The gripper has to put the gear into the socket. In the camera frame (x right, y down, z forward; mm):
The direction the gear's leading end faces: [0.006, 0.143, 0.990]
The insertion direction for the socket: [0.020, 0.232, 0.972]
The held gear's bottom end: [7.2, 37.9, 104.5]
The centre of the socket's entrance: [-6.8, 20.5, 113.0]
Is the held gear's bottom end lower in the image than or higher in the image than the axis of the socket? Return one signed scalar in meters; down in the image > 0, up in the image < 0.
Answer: 0.019

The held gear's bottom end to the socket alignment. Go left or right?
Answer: left

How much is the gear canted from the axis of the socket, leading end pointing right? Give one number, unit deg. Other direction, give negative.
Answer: -1

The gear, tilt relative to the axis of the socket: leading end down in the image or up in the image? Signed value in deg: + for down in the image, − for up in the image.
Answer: -5
